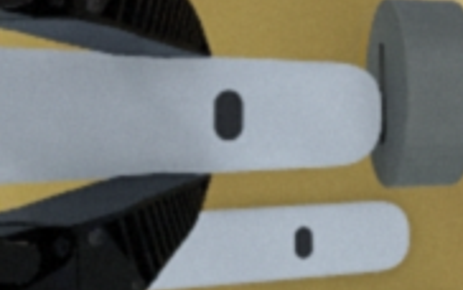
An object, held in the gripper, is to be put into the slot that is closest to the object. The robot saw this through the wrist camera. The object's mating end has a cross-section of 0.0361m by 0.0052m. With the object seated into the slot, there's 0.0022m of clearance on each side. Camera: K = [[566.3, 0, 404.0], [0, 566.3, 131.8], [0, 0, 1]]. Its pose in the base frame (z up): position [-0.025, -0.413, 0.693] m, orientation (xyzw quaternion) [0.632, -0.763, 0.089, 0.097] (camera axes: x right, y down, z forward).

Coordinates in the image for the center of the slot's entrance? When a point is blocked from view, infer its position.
(382, 93)
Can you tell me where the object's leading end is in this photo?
(381, 114)
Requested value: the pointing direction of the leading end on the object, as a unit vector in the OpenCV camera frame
[0.86, -0.02, 0.51]
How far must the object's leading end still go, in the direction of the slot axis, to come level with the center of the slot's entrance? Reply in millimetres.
1.4 mm
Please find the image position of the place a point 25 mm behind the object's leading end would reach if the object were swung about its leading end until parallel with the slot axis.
(316, 114)
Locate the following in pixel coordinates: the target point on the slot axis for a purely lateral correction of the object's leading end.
(379, 93)
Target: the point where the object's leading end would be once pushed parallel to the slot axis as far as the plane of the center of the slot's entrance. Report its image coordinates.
(384, 114)
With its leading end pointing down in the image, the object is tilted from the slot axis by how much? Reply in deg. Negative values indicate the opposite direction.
0.3
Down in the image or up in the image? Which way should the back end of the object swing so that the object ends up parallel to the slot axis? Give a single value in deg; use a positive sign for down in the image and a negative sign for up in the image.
0.3
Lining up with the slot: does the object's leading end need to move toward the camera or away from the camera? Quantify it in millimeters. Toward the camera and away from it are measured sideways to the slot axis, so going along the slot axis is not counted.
Unclear from this view: probably between 9.0 mm toward and 10.0 mm away. I'd look again from closer, or from another side.
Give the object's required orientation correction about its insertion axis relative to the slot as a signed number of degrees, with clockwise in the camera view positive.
-5.5°
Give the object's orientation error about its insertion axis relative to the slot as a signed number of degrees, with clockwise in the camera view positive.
5.5°
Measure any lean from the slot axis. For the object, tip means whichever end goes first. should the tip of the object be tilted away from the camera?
no
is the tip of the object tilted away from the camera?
yes
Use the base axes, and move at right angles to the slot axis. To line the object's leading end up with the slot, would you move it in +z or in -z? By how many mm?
Can't tell exactly from this view: probably between 12.0 mm -z and 6.0 mm +z. I'd look again from closer, or from another side.
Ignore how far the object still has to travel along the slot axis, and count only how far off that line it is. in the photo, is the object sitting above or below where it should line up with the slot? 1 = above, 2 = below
2
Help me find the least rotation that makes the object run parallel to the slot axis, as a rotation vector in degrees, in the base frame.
[-15, 3, -1]
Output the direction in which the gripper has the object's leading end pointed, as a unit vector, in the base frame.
[-0.15, -0.95, -0.26]
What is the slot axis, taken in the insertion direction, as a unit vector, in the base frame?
[-0.17, -0.99, 0.00]
